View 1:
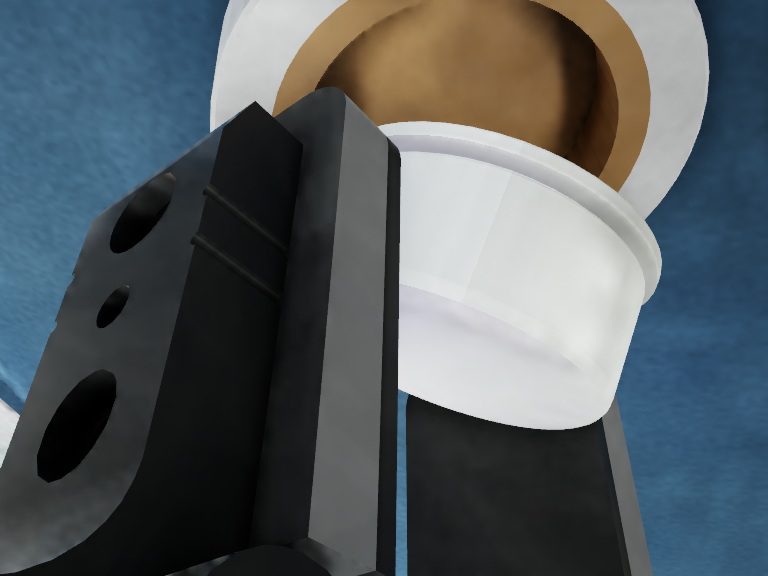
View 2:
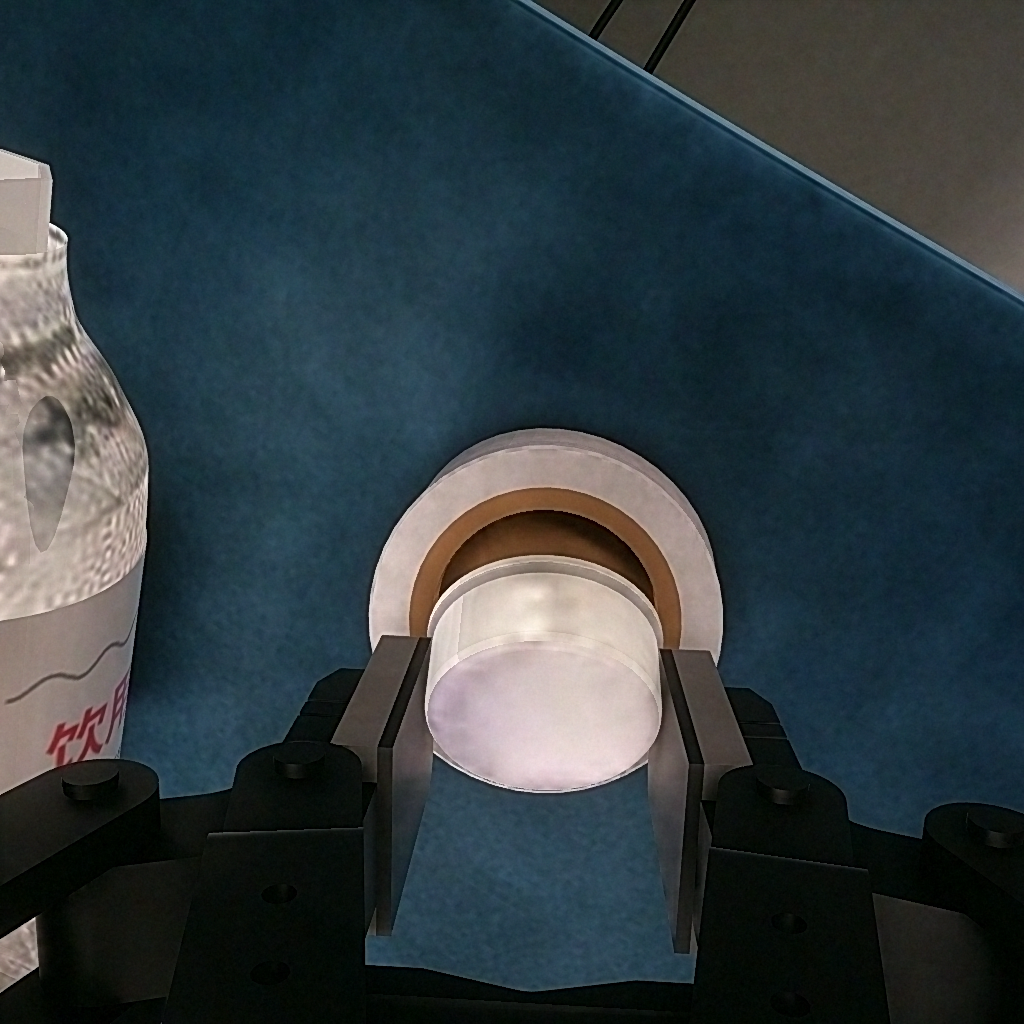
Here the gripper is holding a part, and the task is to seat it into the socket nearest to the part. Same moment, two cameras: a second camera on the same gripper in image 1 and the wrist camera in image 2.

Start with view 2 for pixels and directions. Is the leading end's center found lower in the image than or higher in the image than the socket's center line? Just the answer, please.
Higher
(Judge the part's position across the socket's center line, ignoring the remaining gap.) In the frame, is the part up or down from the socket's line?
It's up from the line in the frame.
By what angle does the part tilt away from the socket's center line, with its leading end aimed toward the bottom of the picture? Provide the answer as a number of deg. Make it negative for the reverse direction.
-34
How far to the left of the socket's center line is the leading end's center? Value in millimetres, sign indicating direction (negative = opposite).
-0.3
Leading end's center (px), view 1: [488, 229]
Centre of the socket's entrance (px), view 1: [460, 145]
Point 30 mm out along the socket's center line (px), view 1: [514, 366]
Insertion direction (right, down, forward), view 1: [-0.07, -0.71, 0.70]
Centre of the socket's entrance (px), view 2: [544, 623]
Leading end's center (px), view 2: [544, 640]
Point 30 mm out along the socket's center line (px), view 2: [538, 675]
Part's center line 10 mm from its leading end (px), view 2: [542, 697]
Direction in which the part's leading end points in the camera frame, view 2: [0.05, -0.65, 0.76]
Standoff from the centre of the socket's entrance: 13.6 mm
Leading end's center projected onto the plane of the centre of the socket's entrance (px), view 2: [546, 618]
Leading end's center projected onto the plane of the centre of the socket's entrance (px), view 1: [467, 144]
